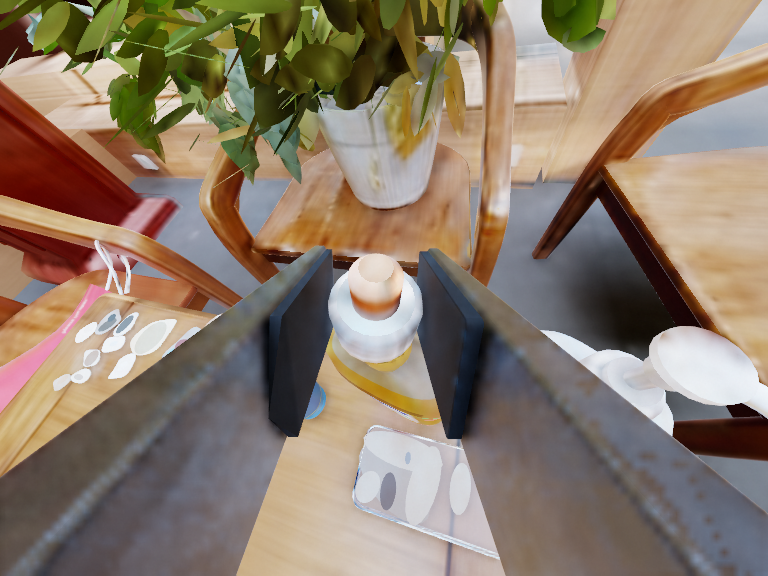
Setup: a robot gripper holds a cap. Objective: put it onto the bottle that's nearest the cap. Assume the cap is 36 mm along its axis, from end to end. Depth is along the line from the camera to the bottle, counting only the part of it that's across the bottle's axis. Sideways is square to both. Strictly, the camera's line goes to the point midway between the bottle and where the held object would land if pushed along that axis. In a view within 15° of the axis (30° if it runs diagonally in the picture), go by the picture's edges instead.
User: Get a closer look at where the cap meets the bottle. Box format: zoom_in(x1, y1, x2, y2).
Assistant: zoom_in(260, 230, 440, 410)
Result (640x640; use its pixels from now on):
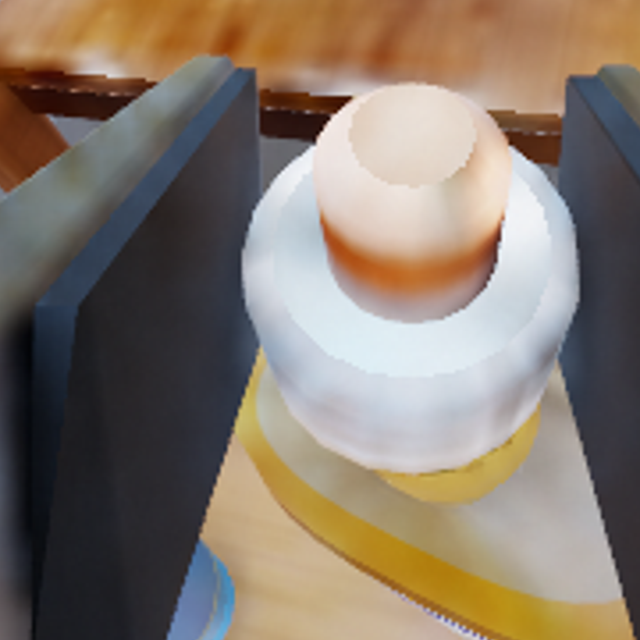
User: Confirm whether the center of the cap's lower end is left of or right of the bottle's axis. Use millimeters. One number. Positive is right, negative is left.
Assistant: 0.3
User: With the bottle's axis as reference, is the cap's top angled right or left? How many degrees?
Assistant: 10 degrees right
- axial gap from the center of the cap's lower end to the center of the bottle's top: 14.6 mm
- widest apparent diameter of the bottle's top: 204 px
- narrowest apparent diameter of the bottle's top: 190 px
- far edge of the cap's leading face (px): (358, 214)
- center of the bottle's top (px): (430, 371)
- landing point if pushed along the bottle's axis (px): (434, 373)
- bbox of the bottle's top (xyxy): [331, 278, 533, 475]
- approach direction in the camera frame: [0.15, 0.49, 0.86]
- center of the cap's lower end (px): (412, 328)
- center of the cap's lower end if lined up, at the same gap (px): (408, 326)
